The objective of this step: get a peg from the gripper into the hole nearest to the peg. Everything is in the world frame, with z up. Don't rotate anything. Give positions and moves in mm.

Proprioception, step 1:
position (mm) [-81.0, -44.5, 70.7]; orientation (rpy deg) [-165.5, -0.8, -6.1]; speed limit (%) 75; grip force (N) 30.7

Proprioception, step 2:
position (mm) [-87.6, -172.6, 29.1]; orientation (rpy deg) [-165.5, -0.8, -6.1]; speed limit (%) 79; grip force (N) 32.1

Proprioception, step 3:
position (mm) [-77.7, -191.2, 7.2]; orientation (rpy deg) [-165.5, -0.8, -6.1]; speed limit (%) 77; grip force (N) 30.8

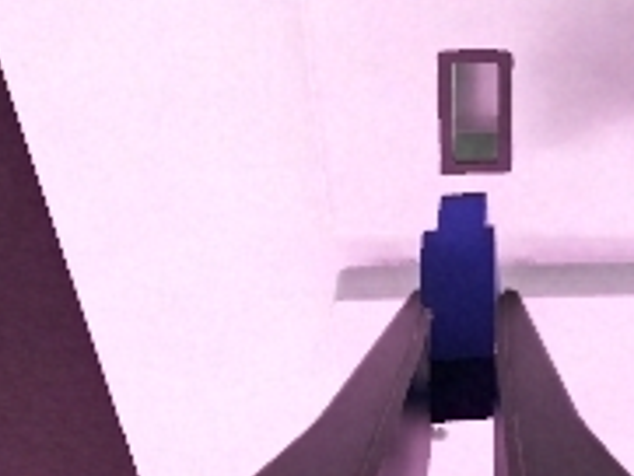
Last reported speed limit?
77%
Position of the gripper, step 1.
[-81.0, -44.5, 70.7]
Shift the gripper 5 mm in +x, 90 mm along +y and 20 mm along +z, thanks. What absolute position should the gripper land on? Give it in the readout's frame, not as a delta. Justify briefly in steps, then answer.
Now at [-77.7, -191.2, 7.2]
Move by [5.0, 90.0, 20.0]
x: -77.7 + 5.0 = -72.7
y: -191.2 + 90.0 = -101.2
z: 7.2 + 20.0 = 27.2
=> [-72.7, -101.2, 27.2]
